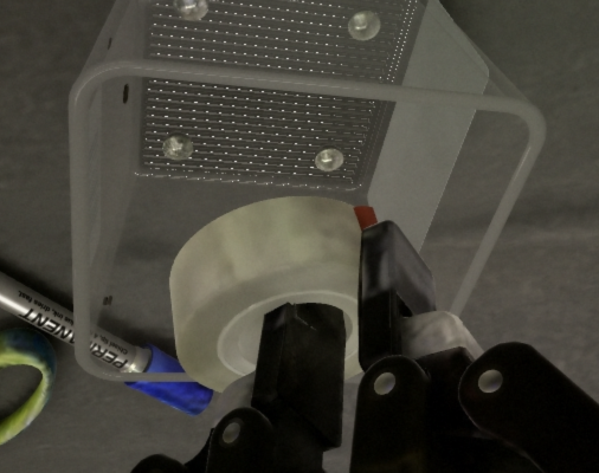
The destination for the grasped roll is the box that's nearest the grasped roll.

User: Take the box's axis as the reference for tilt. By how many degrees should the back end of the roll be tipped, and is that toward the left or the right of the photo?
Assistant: 3°, toward the left.
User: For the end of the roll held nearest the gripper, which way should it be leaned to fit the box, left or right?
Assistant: left
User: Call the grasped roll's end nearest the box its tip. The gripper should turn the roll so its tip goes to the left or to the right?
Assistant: So the tip goes to the right.
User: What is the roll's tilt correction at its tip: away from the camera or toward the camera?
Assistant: The tip needs 6° away from the camera.
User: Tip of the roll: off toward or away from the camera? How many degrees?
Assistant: Toward, 6°
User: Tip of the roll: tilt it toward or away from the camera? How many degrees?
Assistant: Away, 6°
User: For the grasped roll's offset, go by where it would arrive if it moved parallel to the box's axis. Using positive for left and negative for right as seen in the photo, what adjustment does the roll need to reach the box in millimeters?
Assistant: -2 mm
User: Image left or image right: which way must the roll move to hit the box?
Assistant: Image right
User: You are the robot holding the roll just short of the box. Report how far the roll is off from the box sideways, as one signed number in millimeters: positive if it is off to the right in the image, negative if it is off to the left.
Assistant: -2 mm
